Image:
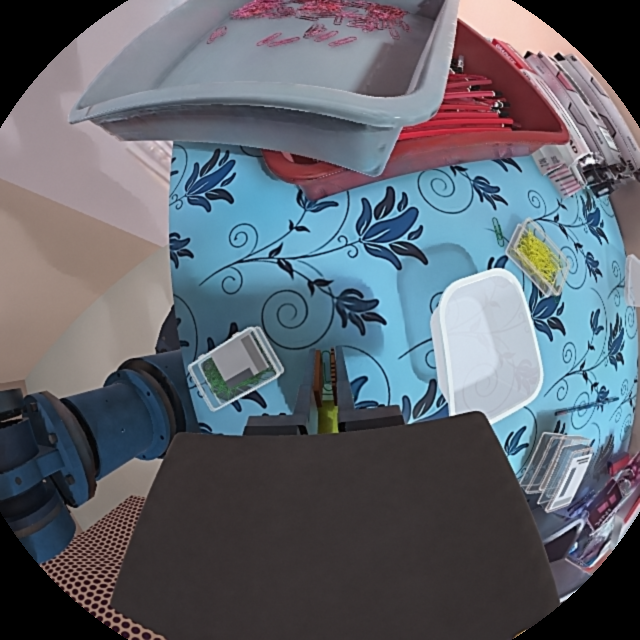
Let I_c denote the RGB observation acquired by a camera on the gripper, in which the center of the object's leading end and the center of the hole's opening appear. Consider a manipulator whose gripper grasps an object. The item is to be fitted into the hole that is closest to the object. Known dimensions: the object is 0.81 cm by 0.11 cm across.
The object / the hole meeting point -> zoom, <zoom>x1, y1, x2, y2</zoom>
<zoom>270, 300, 370, 400</zoom>
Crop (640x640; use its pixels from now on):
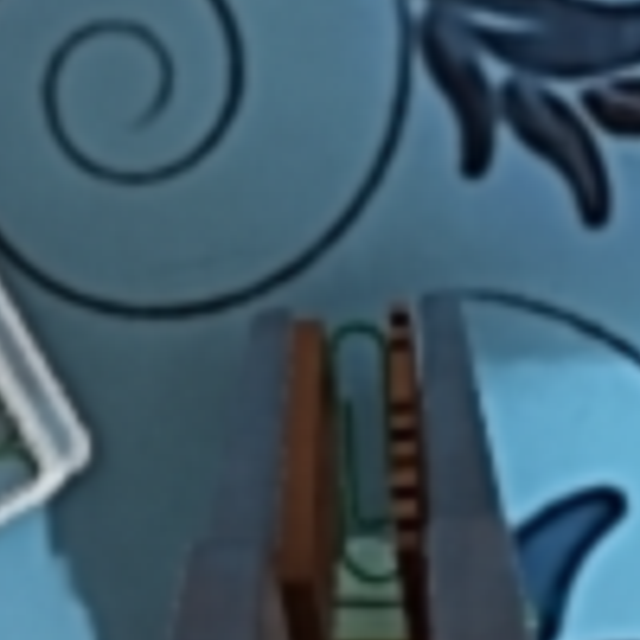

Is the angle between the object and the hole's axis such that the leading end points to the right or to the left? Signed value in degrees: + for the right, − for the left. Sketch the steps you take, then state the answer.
Leading end at (377, 584)
20 mm back along its center line: (367, 408)
If it were straight, that would be at (378, 402)
The difference has a component of 10.9 px to the left
At about 9.58 px/mm, that's 10.9 / 9.58 = 1.1 mm
Its rear end leans asin(1.1 / 20) = 3° that way, so its leading end points to the right
Final answer: 3
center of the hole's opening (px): (361, 602)
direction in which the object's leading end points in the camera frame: [0.06, 0.99, 0.13]
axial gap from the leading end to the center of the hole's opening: 1.4 mm
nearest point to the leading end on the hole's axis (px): (361, 590)
